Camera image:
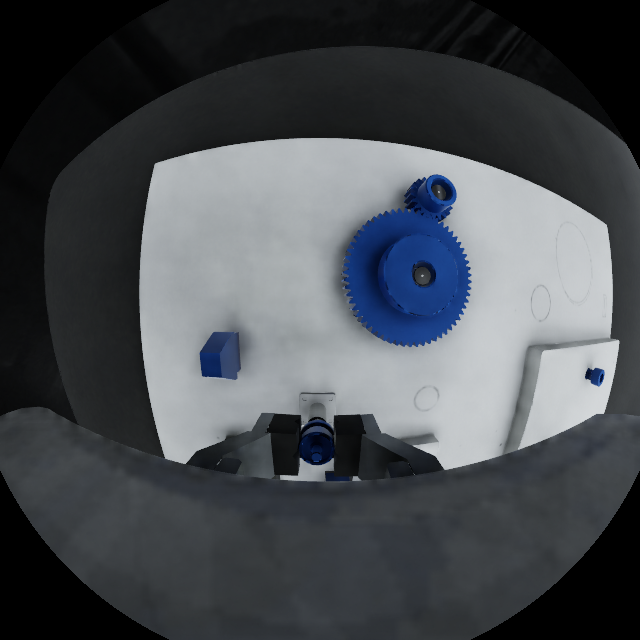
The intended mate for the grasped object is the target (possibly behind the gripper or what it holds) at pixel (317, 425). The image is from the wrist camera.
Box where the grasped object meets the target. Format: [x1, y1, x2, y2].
[270, 400, 370, 500]
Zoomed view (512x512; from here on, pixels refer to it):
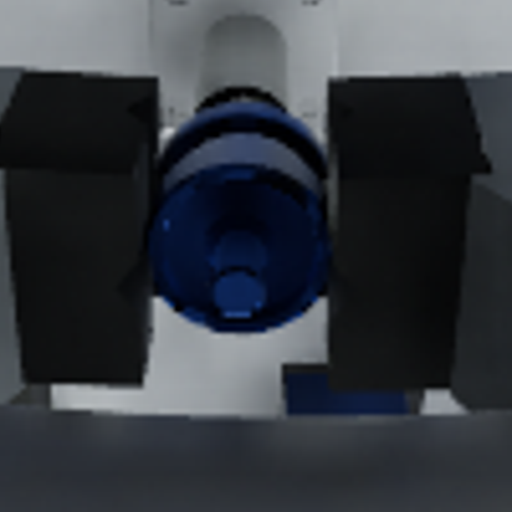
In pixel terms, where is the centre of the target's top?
[241, 131]
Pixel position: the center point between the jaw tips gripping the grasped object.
[243, 149]
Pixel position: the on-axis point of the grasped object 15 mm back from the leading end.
[238, 252]
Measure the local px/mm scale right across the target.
11.9
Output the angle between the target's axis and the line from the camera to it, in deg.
30°
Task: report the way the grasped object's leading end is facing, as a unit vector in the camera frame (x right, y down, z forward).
[0.01, 0.14, 0.99]
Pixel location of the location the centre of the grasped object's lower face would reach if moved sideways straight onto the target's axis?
[240, 166]
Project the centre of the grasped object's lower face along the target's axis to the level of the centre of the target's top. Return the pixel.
[244, 147]
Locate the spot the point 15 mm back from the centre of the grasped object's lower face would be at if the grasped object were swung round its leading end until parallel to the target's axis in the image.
[240, 292]
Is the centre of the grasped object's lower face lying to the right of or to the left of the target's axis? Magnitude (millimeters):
0 mm
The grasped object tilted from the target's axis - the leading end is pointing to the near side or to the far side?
Far side
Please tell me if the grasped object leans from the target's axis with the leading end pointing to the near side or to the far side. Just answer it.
Far side
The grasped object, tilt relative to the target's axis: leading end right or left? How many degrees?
Right, 1°
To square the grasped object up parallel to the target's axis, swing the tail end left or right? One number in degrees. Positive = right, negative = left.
1
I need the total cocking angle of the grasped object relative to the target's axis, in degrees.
13°
